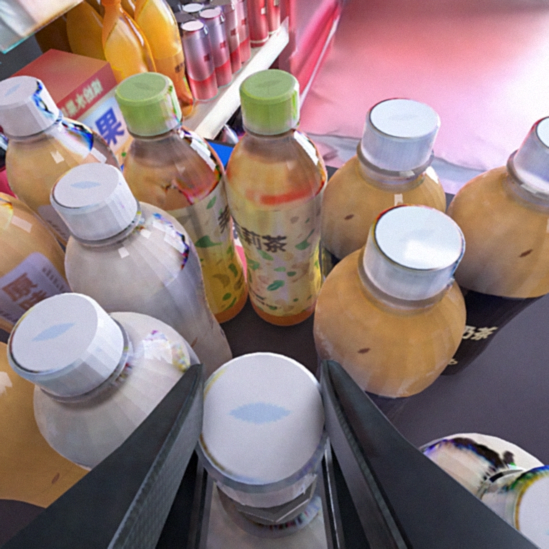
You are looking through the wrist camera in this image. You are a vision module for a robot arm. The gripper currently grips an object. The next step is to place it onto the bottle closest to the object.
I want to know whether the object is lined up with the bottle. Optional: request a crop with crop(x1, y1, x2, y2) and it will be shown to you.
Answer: crop(100, 299, 350, 549)
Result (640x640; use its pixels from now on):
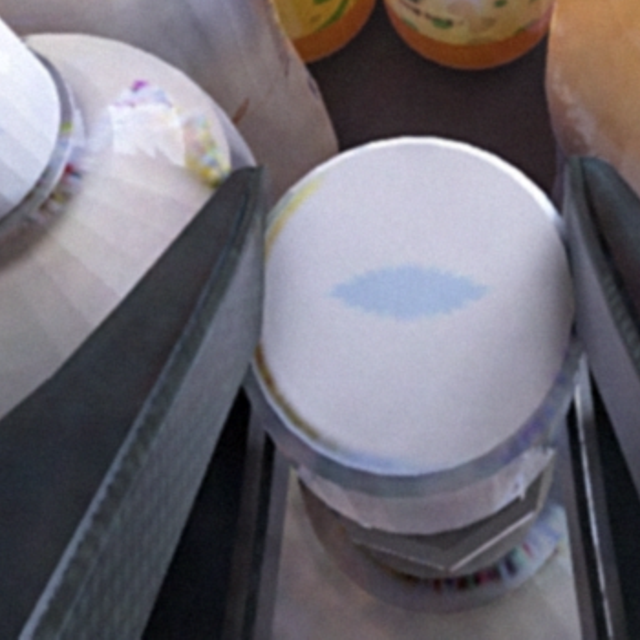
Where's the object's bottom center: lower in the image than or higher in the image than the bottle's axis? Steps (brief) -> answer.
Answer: Bottom at (420, 355), bottle at (433, 419)
Gap along the axis ≈ 5.9 mm
Pushed straight on, it lands at (423, 367)
Its miss has a component of 52.3 px up in the image
Scale that way ≈ 10.53 px/mm
Offset = 52.3 / 10.53 = 5.0 mm
Answer: Higher
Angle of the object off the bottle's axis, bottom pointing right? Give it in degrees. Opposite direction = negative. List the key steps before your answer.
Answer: Bottom at (420, 355)
10 mm back along its center line: (414, 323)
If it were straight, that would be at (415, 333)
The difference has a component of 1.6 px left
At about 10.91 px/mm, that's 1.6 / 10.91 = 0.1 mm
Its top leans asin(0.1 / 10) = 1° that way, so its bottom points right
Answer: +1
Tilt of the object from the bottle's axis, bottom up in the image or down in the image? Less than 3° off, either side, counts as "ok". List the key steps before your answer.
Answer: Bottom at (420, 355)
10 mm back along its center line: (414, 323)
If it were straight, that would be at (415, 333)
The difference has a component of 10.3 px up in the image
At about 11.49 px/mm, that's 10.3 / 11.49 = 0.9 mm
Its top leans asin(0.9 / 10) = 5° that way, so its bottom points down in the image
Answer: Down
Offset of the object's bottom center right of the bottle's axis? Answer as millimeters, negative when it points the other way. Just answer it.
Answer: -1.1
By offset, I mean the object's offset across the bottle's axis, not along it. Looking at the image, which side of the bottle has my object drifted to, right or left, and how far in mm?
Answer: Left, 1.1 mm
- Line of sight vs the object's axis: 16°
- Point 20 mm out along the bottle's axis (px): (425, 384)
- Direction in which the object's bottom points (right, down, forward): [0.04, 0.63, 0.78]
